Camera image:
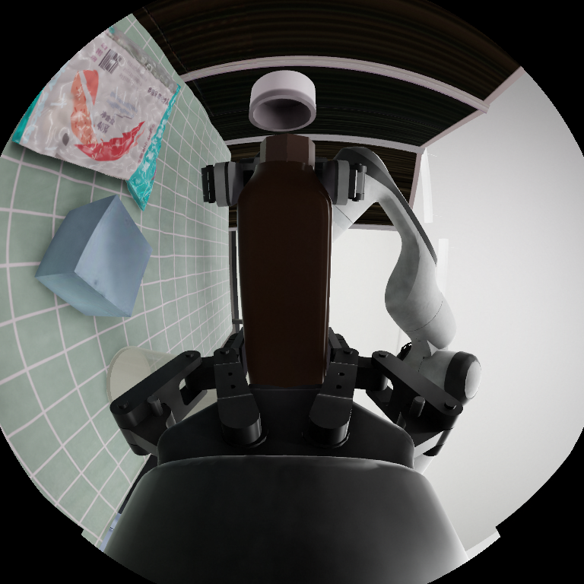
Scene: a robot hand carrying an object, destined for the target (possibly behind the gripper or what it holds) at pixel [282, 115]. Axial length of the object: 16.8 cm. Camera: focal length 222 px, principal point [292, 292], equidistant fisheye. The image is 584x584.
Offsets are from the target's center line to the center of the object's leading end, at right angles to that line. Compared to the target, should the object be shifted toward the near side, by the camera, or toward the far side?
Toward the near side, 7 mm.

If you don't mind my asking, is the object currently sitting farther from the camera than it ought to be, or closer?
farther

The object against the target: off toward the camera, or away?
away

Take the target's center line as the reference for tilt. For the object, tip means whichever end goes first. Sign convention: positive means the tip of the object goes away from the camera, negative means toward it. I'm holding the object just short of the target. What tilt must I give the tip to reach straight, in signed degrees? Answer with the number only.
7

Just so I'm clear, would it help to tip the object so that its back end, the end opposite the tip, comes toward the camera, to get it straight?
Yes

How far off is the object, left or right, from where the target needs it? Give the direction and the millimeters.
3 mm right

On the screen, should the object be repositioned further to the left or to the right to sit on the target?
It should be repositioned further to the left.
